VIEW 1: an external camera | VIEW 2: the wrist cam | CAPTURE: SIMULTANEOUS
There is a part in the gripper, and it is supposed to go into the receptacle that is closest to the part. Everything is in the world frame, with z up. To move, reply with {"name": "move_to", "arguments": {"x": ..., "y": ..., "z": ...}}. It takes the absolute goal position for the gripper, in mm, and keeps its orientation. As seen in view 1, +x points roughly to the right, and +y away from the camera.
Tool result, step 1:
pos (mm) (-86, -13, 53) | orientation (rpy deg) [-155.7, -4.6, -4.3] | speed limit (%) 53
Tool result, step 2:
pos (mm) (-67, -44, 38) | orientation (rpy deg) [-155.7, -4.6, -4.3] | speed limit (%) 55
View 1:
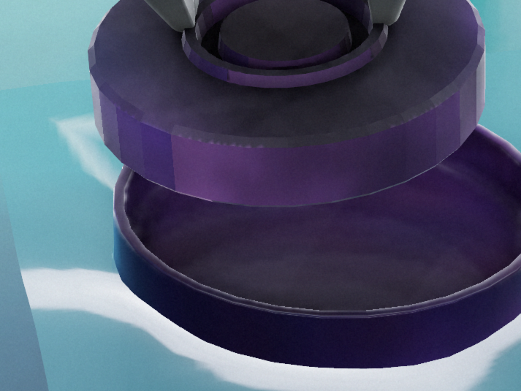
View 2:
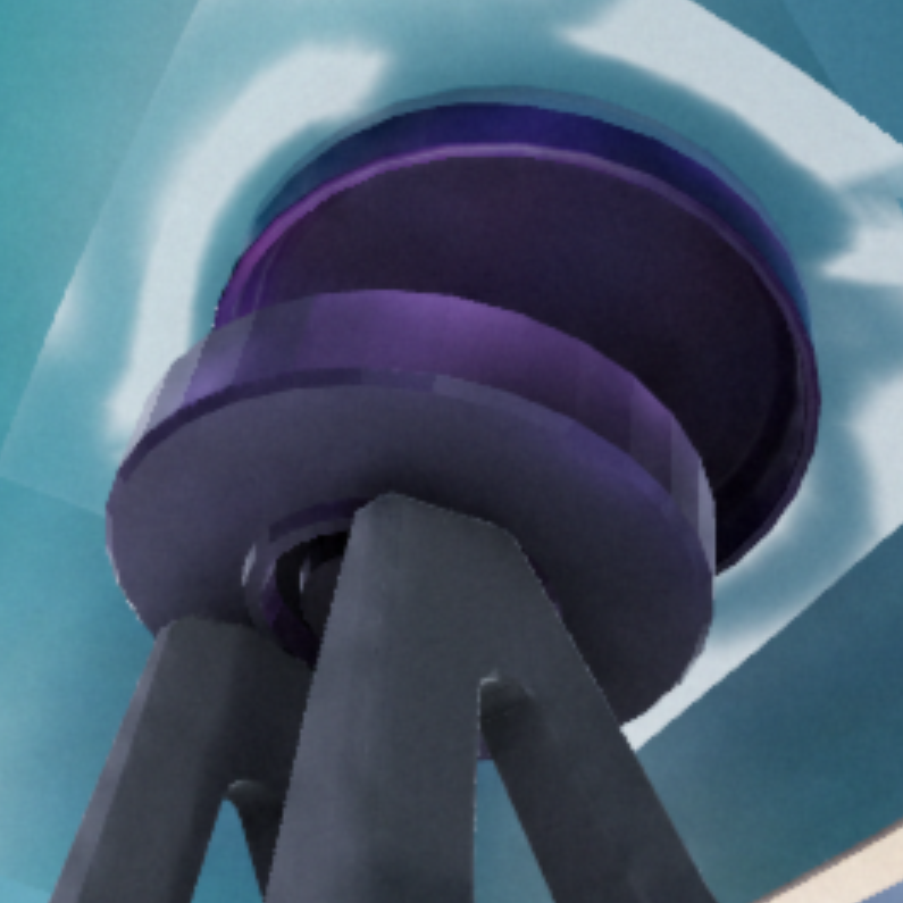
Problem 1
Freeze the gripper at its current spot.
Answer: {"name": "move_to", "arguments": {"x": -67, "y": -44, "z": 38}}
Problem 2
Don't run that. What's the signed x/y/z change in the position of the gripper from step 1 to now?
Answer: (19, -31, -15)
